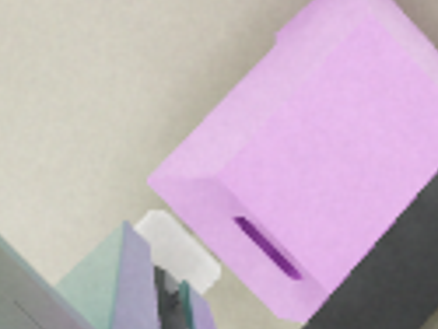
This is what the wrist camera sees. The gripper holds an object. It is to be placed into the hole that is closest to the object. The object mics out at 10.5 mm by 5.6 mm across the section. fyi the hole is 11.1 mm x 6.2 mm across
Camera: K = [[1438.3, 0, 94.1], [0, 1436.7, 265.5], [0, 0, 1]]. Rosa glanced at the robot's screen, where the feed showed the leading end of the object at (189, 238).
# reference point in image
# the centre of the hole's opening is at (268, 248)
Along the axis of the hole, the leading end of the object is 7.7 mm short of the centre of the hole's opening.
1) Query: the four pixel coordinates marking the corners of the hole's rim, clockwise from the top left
(229, 217), (245, 217), (307, 281), (289, 279)

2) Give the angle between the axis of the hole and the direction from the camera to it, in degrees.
78°

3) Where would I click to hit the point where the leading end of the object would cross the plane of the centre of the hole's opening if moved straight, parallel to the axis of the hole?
(234, 191)

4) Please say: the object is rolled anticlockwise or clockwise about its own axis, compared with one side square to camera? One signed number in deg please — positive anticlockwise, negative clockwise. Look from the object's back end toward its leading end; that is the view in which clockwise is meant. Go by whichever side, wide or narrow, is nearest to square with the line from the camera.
-10

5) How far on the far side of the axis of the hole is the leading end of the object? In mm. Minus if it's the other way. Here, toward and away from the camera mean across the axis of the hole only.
-10.1

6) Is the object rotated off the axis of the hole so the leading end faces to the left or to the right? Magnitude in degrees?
0°

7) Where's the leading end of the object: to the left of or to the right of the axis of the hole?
Left

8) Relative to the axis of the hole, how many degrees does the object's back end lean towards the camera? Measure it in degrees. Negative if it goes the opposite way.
-4
